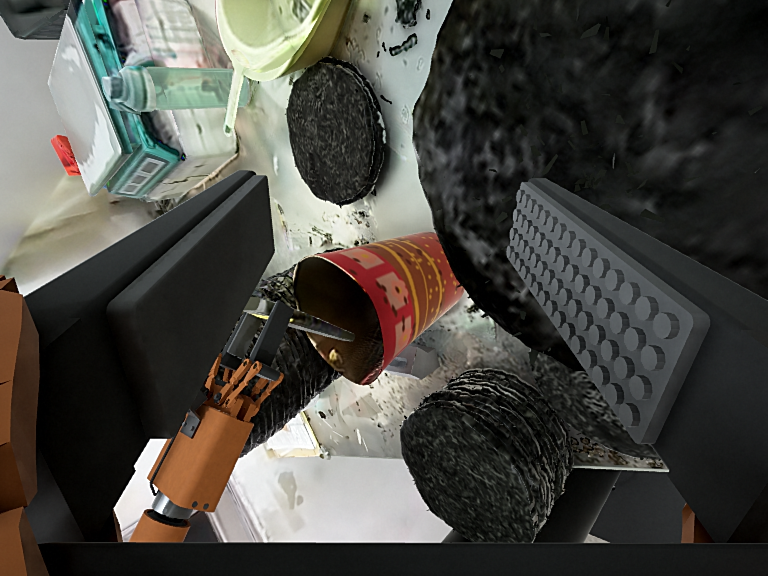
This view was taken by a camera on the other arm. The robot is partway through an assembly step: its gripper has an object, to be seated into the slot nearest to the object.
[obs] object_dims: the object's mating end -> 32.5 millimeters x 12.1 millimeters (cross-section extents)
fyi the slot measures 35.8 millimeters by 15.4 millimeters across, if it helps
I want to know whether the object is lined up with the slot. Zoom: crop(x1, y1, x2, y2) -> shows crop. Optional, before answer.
crop(250, 230, 480, 460)
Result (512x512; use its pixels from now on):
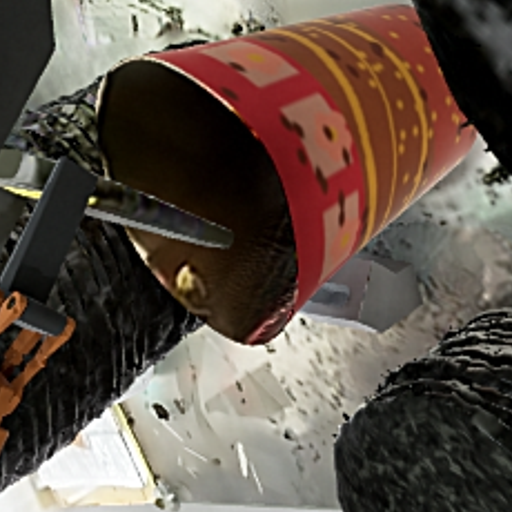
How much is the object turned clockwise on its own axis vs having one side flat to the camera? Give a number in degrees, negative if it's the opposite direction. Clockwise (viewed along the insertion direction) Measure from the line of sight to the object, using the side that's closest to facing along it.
-9.2
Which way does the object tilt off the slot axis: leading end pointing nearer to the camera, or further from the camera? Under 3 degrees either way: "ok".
ok
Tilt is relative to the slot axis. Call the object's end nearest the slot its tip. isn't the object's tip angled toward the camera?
yes
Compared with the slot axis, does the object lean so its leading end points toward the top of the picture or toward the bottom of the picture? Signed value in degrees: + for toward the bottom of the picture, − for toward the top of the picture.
-5.4
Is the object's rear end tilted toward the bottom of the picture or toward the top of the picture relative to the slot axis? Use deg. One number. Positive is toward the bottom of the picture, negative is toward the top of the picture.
5.4
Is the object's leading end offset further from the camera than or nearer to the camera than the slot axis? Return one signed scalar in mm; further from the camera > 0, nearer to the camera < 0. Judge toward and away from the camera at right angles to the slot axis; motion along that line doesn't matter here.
-13
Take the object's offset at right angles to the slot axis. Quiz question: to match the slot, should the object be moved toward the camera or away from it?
Away from it
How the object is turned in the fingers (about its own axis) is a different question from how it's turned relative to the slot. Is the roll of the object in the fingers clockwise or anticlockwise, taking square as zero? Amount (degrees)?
Anticlockwise, 1.1 degrees
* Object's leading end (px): [217, 238]
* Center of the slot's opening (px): [327, 293]
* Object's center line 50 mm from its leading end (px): [154, 217]
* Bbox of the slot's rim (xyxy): [306, 280, 348, 306]
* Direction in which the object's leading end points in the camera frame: [0.64, 0.32, 0.70]
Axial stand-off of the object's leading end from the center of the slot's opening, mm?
Can't tell exactly at this size: about 84 to 152 mm. A closer look would help.
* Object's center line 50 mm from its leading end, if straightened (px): [159, 210]
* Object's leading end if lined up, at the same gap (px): [203, 233]
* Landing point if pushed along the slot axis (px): [340, 298]
